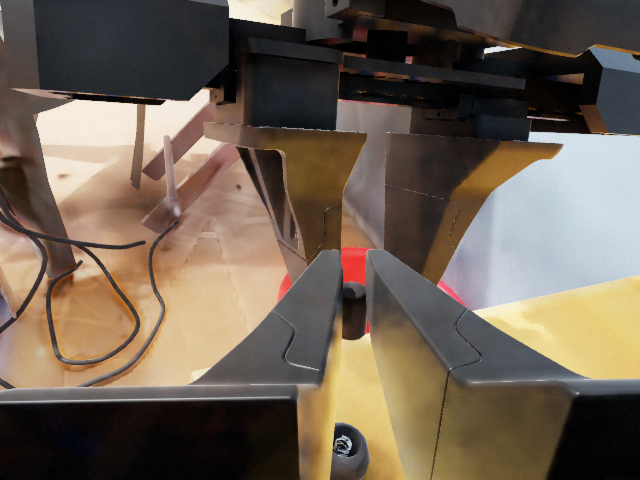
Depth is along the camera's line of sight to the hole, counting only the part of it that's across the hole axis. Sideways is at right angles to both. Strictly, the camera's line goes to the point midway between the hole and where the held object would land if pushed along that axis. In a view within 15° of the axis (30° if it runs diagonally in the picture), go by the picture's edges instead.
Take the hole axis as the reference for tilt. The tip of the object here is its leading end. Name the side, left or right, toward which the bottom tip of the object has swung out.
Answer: right
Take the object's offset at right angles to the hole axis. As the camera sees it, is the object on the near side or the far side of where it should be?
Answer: the far side
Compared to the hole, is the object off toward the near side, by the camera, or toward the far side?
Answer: Toward the far side, 5.1 mm.
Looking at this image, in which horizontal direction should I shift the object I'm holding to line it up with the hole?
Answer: To the right.
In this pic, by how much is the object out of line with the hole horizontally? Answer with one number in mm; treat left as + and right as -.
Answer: +9.1 mm
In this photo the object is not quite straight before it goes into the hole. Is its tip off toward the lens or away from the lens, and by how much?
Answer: Toward the lens, 3°
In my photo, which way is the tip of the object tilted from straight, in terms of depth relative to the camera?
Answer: Toward the camera
